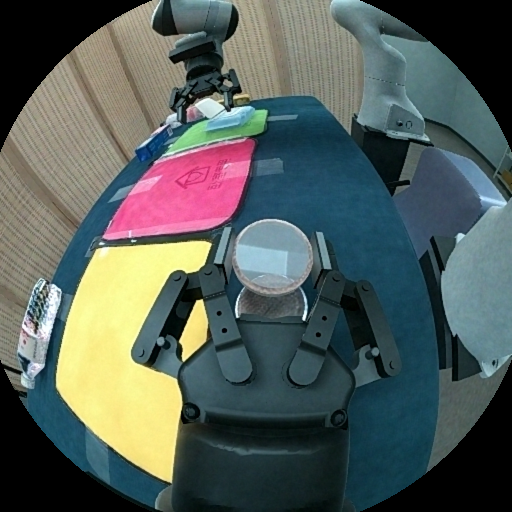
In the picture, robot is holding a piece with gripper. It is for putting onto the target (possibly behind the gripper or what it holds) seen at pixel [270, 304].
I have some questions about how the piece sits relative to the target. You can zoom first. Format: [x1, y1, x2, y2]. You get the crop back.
[170, 150, 400, 380]
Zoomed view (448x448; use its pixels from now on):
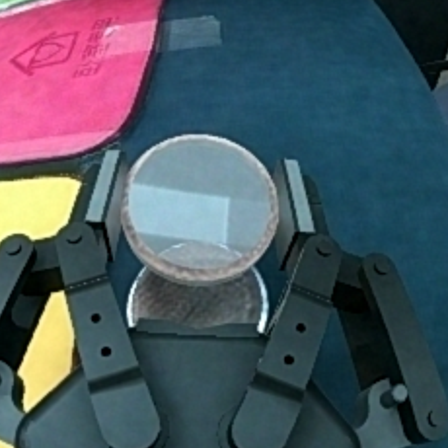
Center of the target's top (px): (195, 301)
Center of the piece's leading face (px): (198, 210)
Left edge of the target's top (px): (130, 317)
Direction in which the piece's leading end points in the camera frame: [0.02, 0.41, 0.91]
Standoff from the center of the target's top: 18 mm
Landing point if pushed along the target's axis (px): (203, 233)
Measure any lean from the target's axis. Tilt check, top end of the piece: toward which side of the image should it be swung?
Left
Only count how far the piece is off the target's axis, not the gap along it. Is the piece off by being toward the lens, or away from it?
Away from the lens, 29 mm.
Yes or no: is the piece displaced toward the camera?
No
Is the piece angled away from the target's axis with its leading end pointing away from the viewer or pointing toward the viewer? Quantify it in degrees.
Away, 11 degrees
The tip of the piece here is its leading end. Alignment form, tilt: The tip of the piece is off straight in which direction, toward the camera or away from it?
The tip is off straight by 11° away from the camera.
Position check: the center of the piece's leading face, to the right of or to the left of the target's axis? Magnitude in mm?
Right, 11 mm
